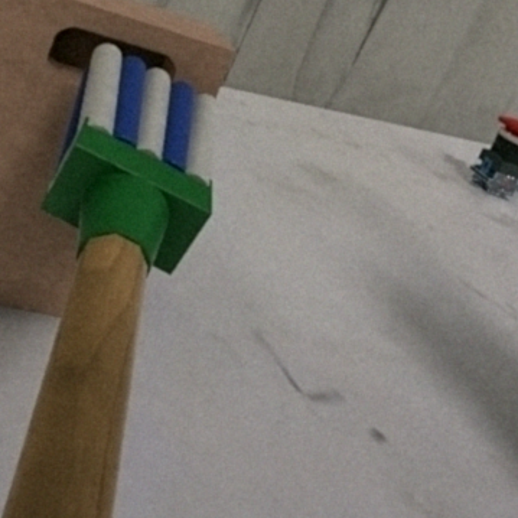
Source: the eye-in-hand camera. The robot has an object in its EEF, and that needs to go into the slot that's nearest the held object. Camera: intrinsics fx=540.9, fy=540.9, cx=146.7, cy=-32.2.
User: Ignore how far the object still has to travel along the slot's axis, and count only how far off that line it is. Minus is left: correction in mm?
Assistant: -9.4 mm
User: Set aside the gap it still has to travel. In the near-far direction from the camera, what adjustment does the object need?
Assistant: Move it nearer the camera.
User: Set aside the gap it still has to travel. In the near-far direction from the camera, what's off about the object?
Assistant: It's too far from the camera.
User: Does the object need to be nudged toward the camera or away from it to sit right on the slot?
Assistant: Toward it
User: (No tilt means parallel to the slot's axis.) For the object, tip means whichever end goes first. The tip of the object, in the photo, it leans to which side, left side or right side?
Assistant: right
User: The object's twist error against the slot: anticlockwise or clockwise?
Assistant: The twist error is clockwise.
